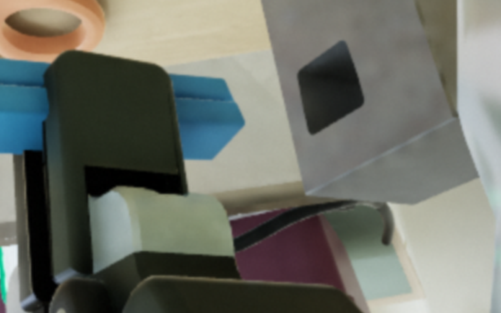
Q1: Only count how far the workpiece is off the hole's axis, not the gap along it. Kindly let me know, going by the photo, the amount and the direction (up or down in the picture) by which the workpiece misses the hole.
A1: Down, 9.5 mm

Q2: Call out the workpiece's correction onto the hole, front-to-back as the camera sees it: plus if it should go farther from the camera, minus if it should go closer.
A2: +7.5 mm

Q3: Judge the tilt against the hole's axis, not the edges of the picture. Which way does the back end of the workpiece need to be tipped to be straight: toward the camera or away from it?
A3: The back end needs to be tipped away from the camera.

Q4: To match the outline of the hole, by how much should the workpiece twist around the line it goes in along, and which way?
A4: Clockwise, 12°.

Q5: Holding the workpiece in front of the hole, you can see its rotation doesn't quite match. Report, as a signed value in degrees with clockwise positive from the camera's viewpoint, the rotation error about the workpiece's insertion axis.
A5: -12 degrees

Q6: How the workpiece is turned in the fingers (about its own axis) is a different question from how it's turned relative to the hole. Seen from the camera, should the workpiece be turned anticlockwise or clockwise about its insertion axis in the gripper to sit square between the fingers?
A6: Clockwise

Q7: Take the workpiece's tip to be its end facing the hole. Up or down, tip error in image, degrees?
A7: Up 4°

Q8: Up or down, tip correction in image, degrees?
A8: Down 4°
